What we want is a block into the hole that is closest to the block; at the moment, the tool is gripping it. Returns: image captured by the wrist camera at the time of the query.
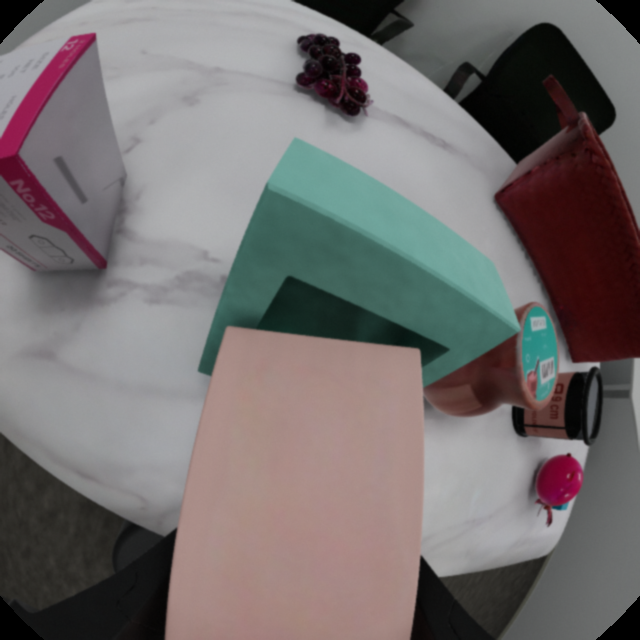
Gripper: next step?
Tilt the block's back end 3.2° closer to the camera, pivoting on its leading end. Roll it 24.1° clockwise, as seen from its back end. Move the block 4.7 mm right and 7.7 mm closer to the camera. Then guide it straight in.
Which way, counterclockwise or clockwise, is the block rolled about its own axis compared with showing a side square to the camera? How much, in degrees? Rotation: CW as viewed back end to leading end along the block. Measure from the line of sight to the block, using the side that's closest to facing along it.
Clockwise, 0.5°
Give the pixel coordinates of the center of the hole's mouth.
(333, 360)
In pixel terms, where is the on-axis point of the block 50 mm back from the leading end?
(303, 511)
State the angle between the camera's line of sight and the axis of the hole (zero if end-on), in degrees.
59.5°
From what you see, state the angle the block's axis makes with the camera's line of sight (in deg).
66.1°
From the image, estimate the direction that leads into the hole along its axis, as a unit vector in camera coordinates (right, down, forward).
[0.09, -0.78, 0.62]
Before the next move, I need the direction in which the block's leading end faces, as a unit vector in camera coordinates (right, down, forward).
[0.10, -0.81, 0.57]
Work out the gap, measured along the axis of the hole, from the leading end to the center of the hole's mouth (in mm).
3.1 mm
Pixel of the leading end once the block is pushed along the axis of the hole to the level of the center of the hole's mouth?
(320, 369)
